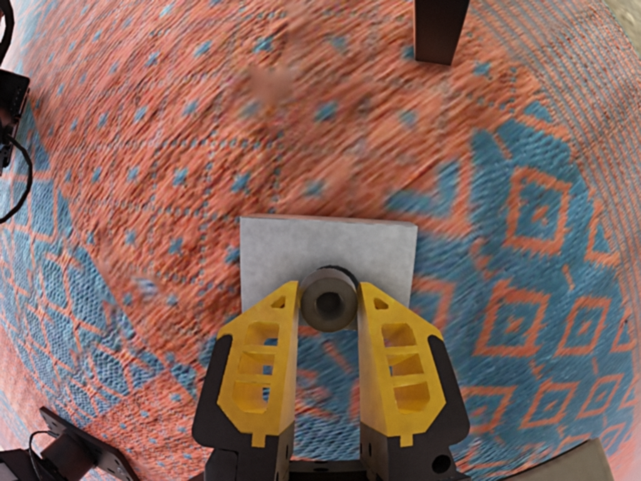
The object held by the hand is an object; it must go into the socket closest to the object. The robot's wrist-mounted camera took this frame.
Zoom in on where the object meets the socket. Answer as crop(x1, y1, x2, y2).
crop(280, 230, 380, 330)
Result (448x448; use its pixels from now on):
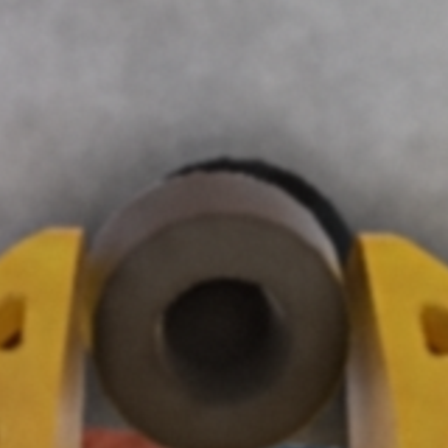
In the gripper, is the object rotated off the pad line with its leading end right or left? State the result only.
Left
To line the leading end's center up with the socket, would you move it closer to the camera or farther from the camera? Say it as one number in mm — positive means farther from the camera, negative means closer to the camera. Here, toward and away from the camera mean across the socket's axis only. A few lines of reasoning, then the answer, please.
Leading end at [210, 297], socket at [234, 278]
Gap along the axis ≈ 10.7 mm
Pushed straight in, it lands at [221, 262]
Its miss has a component of 12.2 px closer to the camera
Scale that way ≈ 8.94 px/mm
Offset = 12.2 / 8.94 = 1.4 mm
=> 1.4
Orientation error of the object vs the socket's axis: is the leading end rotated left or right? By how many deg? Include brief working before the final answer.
Leading end at [210, 297]
10 mm back along its center line: [219, 329]
If it were straight, that would be at [197, 335]
The difference has a component of 19.3 px right
At about 11.14 px/mm, that's 19.3 / 11.14 = 1.7 mm
Its rear end leans asin(1.7 / 10) = 10° that way, so its leading end points left
=> Left, 10°
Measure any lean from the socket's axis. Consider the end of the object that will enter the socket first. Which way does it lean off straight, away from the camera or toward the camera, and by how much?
Away from the camera, 6°
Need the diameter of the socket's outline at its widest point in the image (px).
251 px
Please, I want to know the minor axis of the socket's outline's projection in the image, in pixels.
233 px
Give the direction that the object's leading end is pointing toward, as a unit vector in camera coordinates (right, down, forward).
[-0.06, -0.11, 0.99]
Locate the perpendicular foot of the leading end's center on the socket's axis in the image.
[224, 315]
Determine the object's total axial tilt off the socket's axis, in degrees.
12°
